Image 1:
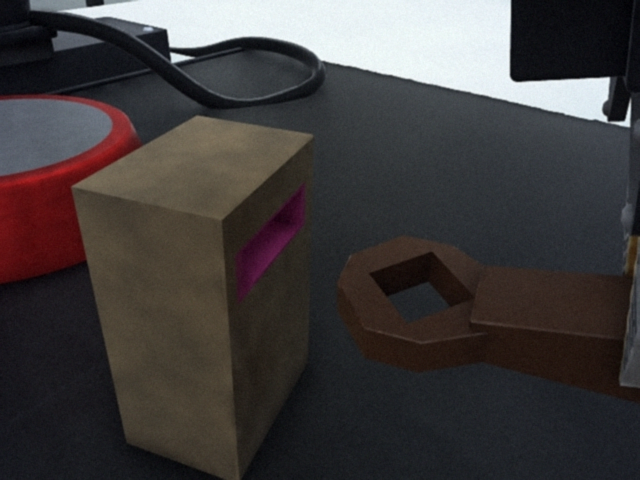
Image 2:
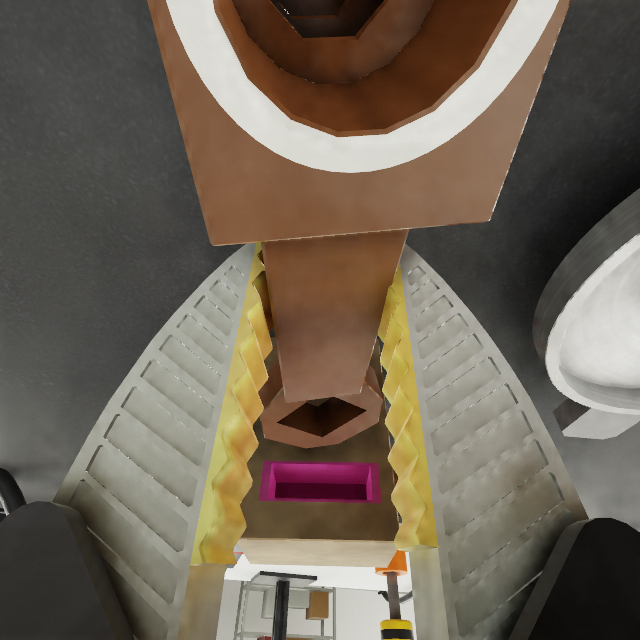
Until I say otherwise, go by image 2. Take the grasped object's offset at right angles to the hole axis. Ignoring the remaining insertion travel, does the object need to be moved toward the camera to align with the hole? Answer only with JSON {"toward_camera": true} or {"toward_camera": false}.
{"toward_camera": true}
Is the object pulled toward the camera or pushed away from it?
pushed
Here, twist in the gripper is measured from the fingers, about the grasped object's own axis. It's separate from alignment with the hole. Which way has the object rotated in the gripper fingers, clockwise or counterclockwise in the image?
Counterclockwise
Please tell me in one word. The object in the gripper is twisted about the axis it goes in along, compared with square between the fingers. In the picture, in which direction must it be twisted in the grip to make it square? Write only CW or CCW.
CW
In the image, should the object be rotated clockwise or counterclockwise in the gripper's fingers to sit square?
clockwise
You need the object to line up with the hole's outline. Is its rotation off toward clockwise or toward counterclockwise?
It's off toward counterclockwise.
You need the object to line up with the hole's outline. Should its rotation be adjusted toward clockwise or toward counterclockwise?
It should be adjusted toward clockwise.
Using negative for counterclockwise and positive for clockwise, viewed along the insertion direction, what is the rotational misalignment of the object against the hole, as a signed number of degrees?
-9.6°
